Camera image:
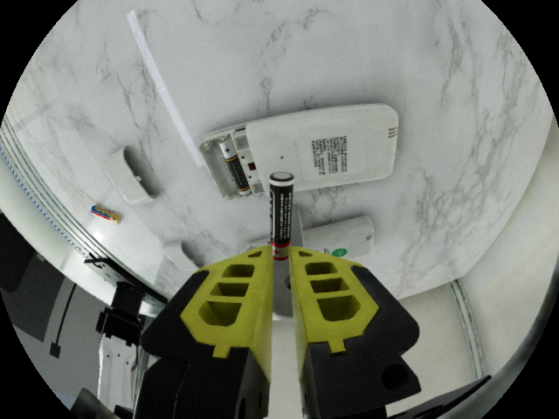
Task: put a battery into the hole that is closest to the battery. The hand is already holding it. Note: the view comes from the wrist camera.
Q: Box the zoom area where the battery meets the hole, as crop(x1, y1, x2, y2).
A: crop(230, 200, 370, 340)
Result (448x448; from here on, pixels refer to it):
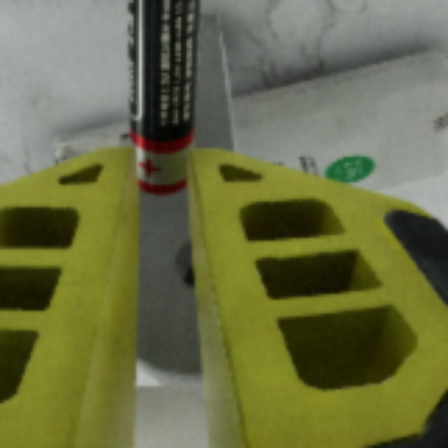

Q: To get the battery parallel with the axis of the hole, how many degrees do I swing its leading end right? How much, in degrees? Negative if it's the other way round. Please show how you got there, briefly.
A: Leading end at x=161, y=180
30 mm back along its center line: x=164, y=20
If it were straight, that would be at x=113, y=60
The difference has a component of 62.7 px right
At about 7.42 px/mm, that's 62.7 / 7.42 = 8.5 mm
Its tail end leans asin(8.5 / 30) = 16° that way, so its leading end points left
Answer: 16

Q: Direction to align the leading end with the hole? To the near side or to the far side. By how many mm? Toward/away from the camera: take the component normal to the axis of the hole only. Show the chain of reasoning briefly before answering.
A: Leading end at x=161, y=180, hole at x=202, y=262
Gap along the axis ≈ 28.2 mm
Pushed straight in, it lands at x=190, y=251
Its miss has a component of 13.9 px to the far side
Scale that way ≈ 4.42 px/mm
Offset = 13.9 / 4.42 = 3.1 mm
Answer: 3.1 mm to the near side

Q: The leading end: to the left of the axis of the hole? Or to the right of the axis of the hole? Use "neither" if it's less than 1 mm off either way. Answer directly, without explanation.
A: left

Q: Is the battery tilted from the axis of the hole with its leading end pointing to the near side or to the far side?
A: near side

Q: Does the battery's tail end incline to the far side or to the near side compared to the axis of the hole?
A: far side

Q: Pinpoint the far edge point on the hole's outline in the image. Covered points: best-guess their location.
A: x=193, y=239

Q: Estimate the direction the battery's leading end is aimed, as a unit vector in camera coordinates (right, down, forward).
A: [-0.01, 0.87, 0.50]

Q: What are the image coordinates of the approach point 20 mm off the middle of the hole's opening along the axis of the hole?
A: x=184, y=215

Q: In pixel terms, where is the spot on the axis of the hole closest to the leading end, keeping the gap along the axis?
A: x=175, y=192

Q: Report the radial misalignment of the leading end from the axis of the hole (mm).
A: 3.5
